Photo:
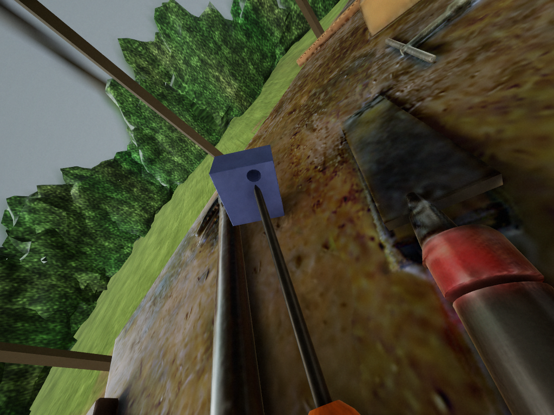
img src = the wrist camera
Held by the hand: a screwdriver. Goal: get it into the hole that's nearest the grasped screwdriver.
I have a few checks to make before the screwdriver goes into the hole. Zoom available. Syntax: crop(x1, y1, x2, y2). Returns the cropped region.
crop(210, 120, 310, 220)
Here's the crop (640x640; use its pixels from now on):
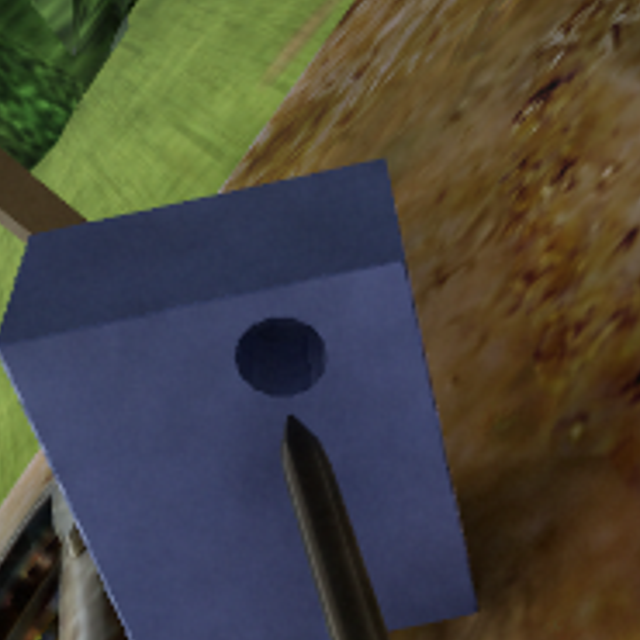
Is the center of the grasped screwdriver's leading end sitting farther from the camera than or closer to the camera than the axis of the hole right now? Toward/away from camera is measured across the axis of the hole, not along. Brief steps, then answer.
Leading end at (290, 417), hole at (281, 357)
Gap along the axis ≈ 9.2 mm
Pushed straight in, it lands at (289, 377)
Its miss has a component of 20.2 px farther from the camera
Scale that way ≈ 6.92 px/mm
Offset = 20.2 / 6.92 = 2.9 mm
=> Farther
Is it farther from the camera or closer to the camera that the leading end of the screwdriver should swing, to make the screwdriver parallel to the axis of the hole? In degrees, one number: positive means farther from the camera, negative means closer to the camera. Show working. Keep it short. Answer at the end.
If it were straight, the screwdriver would be seen about 33° from end-on
It's seen about 35° from end-on
Its rear end leans 35 - 33 = 2° farther from the camera, so its leading end points closer to the camera
=> 2
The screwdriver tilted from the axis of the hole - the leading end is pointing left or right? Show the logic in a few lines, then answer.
Leading end at (290, 417)
30 mm back along its center line: (340, 577)
If it were straight, that would be at (295, 575)
The difference has a component of 44.6 px right
At about 9.7 px/mm, that's 44.6 / 9.7 = 4.6 mm
Its rear end leans asin(4.6 / 30) = 9° that way, so its leading end points left
=> Left
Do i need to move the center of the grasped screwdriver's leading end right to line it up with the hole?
No
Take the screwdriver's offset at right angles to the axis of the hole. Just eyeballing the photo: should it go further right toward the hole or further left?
It should go further left.
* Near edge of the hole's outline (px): (280, 316)
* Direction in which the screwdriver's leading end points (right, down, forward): [-0.25, -0.64, 0.73]
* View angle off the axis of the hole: 30°
